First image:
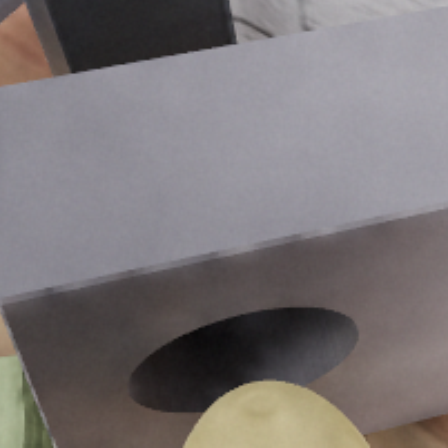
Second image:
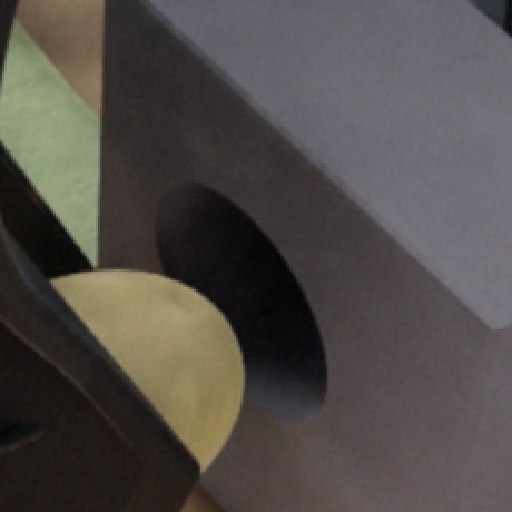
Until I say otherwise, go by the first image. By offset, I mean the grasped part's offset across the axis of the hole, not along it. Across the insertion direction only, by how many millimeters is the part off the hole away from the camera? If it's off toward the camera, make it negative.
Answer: +4.0 mm
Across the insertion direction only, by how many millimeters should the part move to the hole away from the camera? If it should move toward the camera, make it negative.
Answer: -4.0 mm
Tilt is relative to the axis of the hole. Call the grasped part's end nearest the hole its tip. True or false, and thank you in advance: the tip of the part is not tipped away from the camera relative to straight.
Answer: False
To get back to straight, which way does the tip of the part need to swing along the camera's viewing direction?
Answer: Toward the camera
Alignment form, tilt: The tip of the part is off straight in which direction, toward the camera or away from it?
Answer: The tip is off straight by 2.9° away from the camera.
